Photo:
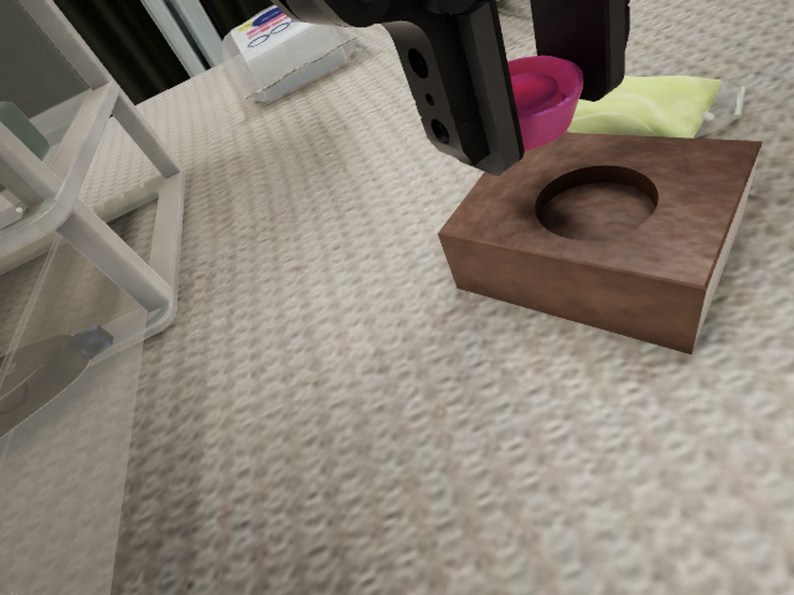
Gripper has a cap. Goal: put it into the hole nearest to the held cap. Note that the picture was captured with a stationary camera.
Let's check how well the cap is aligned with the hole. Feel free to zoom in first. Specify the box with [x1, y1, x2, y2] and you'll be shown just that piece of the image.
[340, 0, 700, 360]
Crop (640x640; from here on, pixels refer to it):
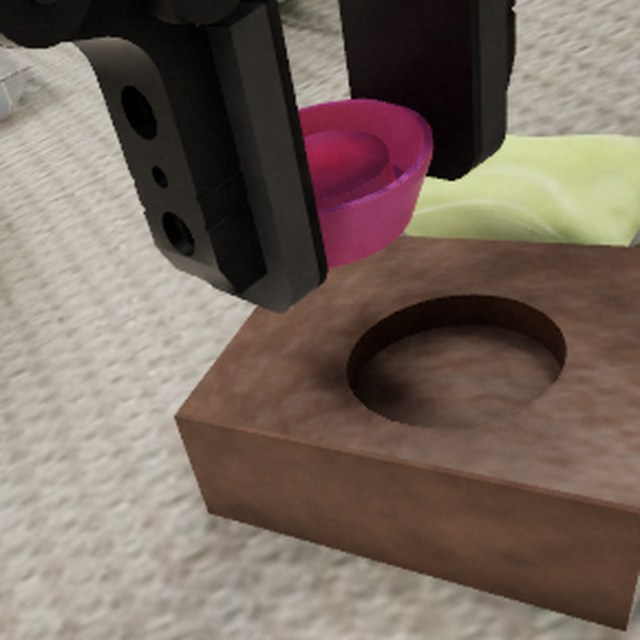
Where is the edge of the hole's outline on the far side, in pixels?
(441, 297)
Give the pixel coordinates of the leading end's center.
(326, 219)
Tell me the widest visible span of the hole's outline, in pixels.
221
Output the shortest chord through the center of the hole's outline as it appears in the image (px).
131
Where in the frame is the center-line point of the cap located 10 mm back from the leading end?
(320, 158)
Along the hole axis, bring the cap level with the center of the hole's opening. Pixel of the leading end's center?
(344, 346)
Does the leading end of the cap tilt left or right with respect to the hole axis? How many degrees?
2.7° left
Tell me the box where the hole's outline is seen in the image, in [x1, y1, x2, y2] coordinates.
[346, 294, 566, 427]
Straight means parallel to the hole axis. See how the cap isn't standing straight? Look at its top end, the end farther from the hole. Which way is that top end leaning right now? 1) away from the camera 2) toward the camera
2
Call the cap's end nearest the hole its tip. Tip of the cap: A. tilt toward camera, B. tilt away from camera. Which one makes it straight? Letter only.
A
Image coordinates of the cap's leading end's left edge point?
(242, 234)
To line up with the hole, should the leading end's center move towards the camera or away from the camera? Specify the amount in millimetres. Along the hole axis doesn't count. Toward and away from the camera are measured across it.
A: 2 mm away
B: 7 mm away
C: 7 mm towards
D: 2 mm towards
C
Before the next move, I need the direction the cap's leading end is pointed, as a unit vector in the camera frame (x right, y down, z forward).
[0.29, 0.60, 0.75]
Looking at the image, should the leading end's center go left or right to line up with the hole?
right
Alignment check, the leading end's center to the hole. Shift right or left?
right
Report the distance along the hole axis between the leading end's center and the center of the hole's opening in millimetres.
25 mm
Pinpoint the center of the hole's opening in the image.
(450, 357)
